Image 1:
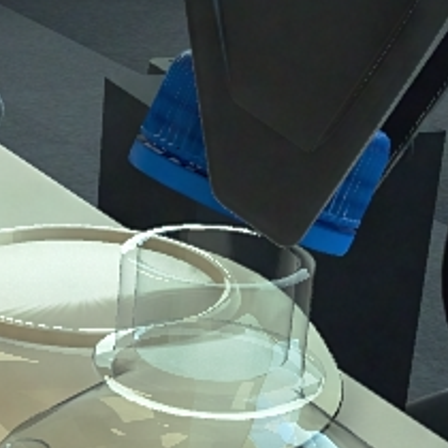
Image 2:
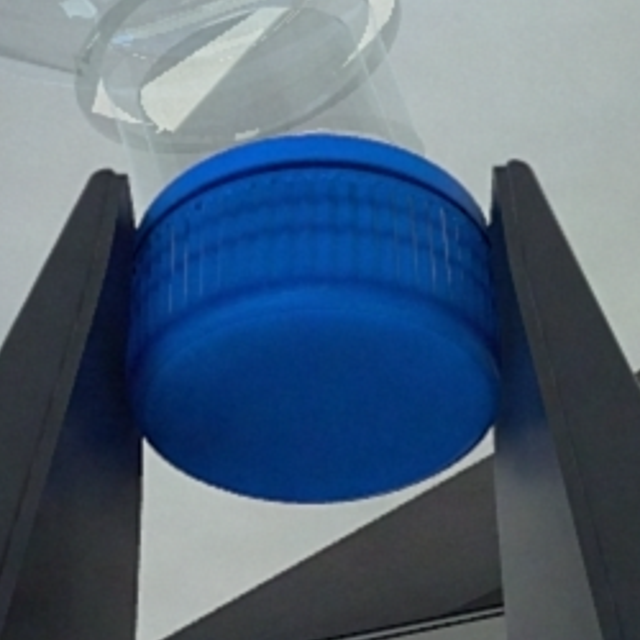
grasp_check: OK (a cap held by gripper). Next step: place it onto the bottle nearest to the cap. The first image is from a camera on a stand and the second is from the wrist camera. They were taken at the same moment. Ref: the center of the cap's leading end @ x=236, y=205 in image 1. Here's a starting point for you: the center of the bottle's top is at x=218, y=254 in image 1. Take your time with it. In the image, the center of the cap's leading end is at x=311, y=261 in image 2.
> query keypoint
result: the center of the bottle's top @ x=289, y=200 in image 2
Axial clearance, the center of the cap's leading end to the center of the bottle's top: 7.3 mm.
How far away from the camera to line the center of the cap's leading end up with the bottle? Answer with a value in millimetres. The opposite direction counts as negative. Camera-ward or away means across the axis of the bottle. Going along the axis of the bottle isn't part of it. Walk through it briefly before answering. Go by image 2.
Image 2: leading end at x=311, y=261, bottle at x=289, y=200
Image 1: leading end at x=236, y=205, bottle at x=218, y=254
Let g be the gap along the axis, d the offset away from image 2's camera, and s the offset to the right in image 2
s ≈ 0.1 mm
In image 2 it looks 5.7 mm out along the axis: 0.9 g + 0.44 d = 5.7
In image 1 it looks 1.8 mm across the axis (right is positive): -0.99 d - 0.13 s = 1.8
Solving: g = 7.2 mm, d = -1.8 mm
So: 1.8

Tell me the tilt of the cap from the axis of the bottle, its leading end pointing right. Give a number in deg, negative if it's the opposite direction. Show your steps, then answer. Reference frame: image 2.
Leading end at x=311, y=261
10 mm back along its center line: x=315, y=351
If it were straight, that would be at x=346, y=361
The difference has a component of 26.0 px left
At about 11.7 px/mm, that's 26.0 / 11.7 = 2.2 mm
Its back end leans asin(2.2 / 10) = 13° that way, so its leading end points right
So: 13

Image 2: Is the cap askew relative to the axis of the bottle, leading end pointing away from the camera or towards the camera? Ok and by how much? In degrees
away, 18°
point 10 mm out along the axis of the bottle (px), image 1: x=224, y=184
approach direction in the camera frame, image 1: [-0.05, 0.92, 0.38]
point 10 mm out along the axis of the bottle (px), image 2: x=322, y=295
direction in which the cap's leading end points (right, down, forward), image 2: [-0.02, -0.77, 0.64]
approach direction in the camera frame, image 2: [-0.29, -0.87, 0.39]
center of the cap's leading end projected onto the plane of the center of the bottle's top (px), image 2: x=287, y=192
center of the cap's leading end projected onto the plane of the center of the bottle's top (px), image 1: x=231, y=256

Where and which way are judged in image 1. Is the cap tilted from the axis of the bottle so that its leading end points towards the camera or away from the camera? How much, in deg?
towards, 11°
